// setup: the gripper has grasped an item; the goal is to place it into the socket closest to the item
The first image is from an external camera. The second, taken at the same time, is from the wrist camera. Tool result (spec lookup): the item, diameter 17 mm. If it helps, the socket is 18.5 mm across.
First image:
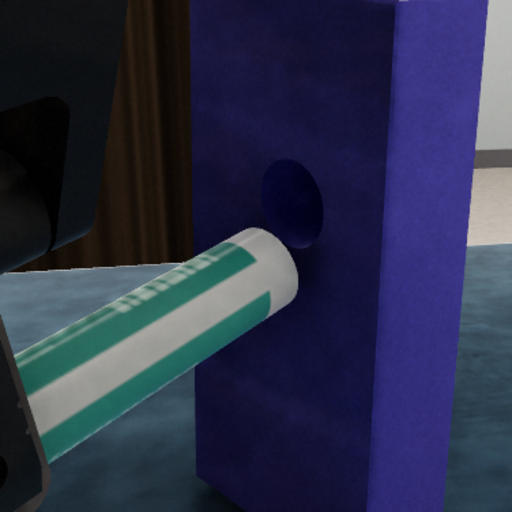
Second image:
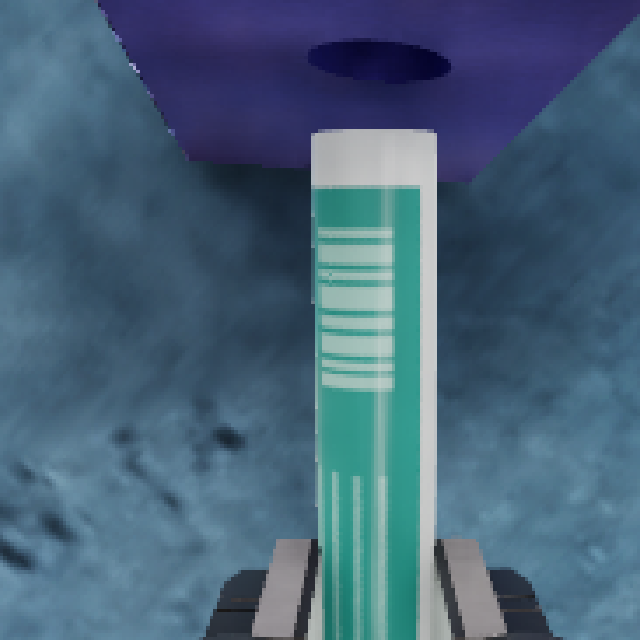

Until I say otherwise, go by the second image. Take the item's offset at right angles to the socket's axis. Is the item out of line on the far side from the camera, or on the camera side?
On the far side from the camera, 11.5 mm.
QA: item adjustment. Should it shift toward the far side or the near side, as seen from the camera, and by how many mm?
Near side, 11.5 mm
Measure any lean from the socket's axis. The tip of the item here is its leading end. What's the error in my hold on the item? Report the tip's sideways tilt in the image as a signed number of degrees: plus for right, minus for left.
-5°
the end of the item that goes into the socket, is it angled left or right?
left
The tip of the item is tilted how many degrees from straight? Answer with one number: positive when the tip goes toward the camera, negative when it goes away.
+9°
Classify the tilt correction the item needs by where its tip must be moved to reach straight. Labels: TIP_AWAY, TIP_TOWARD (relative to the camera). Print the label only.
TIP_AWAY
